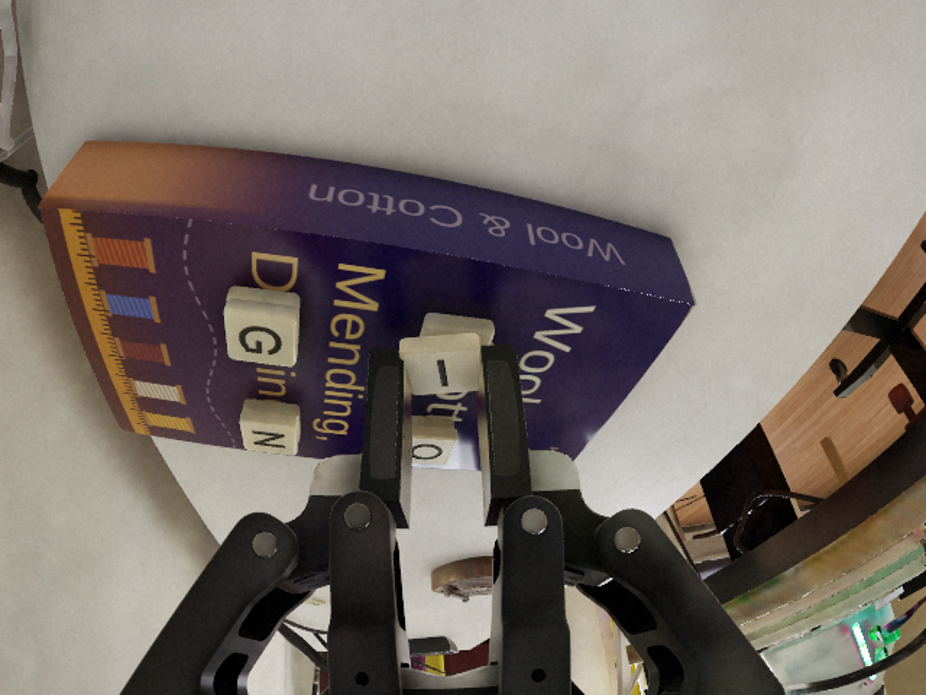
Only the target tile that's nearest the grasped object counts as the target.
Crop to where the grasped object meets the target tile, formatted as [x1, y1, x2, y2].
[330, 250, 550, 470]
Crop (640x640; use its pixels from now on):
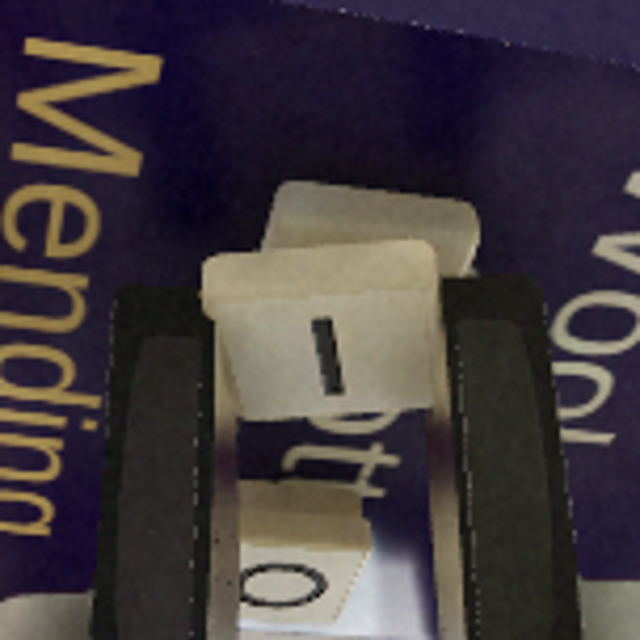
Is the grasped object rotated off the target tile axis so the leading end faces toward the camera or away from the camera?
toward
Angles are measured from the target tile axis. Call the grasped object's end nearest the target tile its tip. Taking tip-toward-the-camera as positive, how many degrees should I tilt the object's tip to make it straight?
-3.6 degrees
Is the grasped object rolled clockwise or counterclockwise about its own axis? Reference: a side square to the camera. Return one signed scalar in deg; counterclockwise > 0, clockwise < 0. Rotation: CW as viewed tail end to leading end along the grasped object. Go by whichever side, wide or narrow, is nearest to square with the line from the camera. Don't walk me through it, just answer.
+5.7
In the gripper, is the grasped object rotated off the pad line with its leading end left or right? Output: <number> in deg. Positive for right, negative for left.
-0.2
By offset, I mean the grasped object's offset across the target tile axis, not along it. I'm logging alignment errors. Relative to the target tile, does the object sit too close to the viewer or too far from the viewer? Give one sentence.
It sits too close to the viewer.
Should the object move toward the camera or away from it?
away
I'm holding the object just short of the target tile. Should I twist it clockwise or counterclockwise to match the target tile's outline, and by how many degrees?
Clockwise, 18.9 degrees.
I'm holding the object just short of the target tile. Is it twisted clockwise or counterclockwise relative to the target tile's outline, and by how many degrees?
Counterclockwise, 18.9 degrees.
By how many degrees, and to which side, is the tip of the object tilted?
3.3° to the right
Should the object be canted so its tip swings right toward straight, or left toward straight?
Left
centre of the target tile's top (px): (360, 293)
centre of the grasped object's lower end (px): (328, 316)
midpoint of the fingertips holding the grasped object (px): (333, 354)
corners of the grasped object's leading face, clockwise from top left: (199, 254), (433, 235), (443, 372), (236, 387)
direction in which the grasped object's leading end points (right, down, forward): [-0.04, -0.77, 0.63]
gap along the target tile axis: 8.9 mm
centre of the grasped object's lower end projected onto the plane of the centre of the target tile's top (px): (321, 243)
